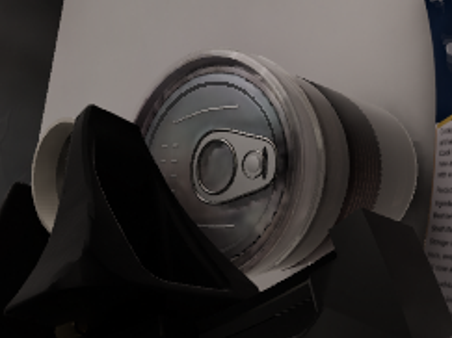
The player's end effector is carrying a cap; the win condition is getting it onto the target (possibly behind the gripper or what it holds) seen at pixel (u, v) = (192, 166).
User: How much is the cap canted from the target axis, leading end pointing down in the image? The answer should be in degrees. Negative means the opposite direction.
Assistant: -6
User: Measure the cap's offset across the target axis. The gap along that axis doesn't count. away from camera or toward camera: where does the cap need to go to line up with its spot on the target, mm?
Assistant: toward camera, 32 mm
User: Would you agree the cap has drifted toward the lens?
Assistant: No
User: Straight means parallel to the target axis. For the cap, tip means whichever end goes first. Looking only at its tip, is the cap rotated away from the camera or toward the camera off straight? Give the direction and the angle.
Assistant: Away from the camera, 6°
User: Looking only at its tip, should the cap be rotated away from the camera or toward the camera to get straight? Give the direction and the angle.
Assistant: Toward the camera, 6°
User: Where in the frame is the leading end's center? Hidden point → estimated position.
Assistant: [90, 178]
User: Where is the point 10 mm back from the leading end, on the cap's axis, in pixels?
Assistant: [66, 178]
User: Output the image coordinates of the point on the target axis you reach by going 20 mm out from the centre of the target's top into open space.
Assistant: [141, 160]
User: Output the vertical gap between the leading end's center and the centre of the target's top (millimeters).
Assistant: 14 mm
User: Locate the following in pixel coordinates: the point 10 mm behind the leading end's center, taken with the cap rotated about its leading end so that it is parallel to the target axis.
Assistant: [64, 175]
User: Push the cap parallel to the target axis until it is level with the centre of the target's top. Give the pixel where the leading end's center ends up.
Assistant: [123, 182]
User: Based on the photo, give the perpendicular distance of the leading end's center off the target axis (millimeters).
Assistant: 33 mm
